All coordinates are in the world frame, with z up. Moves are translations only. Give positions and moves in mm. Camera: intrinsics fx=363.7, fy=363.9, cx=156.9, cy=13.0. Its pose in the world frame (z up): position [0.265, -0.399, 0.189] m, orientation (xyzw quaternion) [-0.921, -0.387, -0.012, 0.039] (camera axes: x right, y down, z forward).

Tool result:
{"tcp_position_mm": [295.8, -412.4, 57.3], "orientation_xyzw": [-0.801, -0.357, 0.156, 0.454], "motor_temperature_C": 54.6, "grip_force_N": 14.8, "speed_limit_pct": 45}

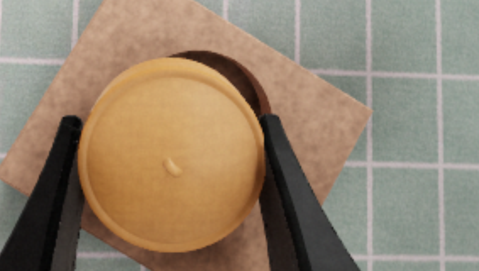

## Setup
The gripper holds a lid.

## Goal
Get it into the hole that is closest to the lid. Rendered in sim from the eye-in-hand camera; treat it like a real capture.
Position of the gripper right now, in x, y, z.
[295.8, -412.4, 57.3]
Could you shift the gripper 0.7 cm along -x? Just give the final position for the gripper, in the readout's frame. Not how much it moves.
[288.8, -412.4, 57.3]
